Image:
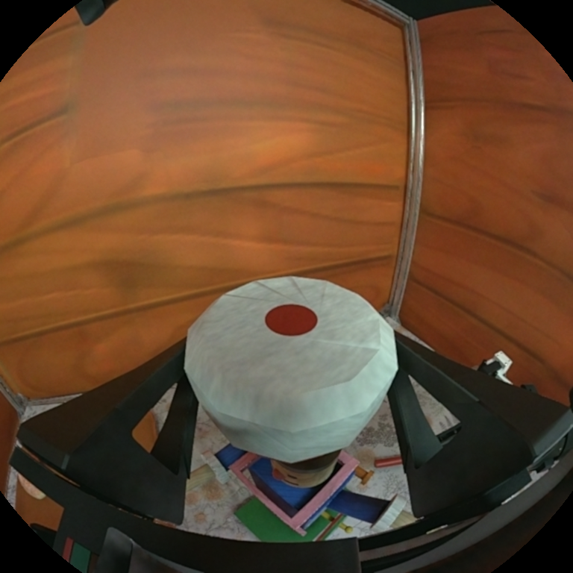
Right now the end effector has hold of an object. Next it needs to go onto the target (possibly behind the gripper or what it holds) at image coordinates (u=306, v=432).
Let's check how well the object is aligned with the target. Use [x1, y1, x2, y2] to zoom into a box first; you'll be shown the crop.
[150, 230, 430, 510]
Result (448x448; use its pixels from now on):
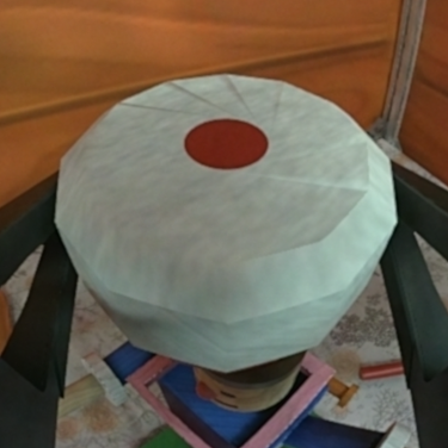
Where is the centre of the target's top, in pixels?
(250, 323)
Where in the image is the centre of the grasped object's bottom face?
(224, 290)
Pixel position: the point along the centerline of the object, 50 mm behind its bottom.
(225, 176)
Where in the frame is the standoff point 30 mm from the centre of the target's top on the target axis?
(256, 279)
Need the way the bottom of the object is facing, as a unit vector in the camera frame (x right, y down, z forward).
[0.00, 0.87, 0.49]
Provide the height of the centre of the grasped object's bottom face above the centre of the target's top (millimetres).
24 mm
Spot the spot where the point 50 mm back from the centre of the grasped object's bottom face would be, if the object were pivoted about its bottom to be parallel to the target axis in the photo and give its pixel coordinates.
(224, 172)
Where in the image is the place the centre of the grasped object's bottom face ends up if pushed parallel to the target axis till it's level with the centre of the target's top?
(224, 324)
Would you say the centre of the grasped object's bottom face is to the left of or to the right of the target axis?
left
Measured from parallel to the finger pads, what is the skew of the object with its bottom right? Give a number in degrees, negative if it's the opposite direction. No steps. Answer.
-1
